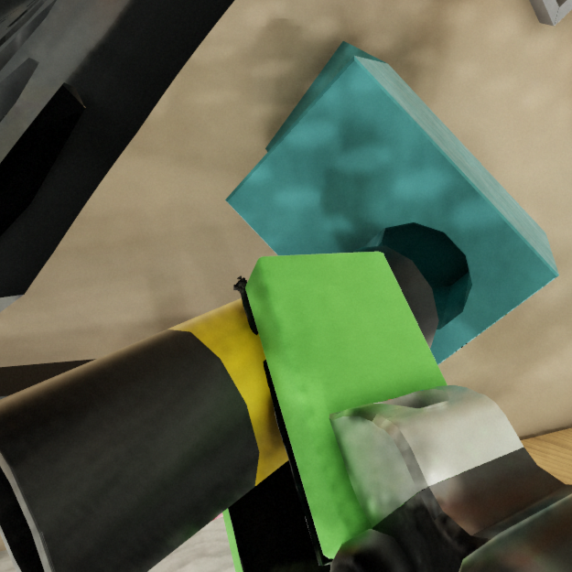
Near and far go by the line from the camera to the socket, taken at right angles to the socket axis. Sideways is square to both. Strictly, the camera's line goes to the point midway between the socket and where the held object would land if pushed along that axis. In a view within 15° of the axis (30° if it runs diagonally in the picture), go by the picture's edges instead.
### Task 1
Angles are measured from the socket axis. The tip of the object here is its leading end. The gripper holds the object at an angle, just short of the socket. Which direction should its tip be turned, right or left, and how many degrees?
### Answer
Left, 22 degrees
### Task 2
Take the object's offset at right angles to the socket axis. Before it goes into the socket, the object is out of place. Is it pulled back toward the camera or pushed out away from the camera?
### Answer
Pushed out
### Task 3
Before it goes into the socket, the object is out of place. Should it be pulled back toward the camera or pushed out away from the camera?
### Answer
Pulled back
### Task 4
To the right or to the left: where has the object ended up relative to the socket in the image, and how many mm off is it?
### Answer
To the left, 2.7 mm
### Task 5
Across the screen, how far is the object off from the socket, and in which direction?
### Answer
2.7 mm to the left
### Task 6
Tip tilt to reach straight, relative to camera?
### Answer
12° away from the camera.
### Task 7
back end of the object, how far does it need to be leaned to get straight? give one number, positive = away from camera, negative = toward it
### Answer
-12°
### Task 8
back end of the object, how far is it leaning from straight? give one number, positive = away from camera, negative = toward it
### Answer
+12°
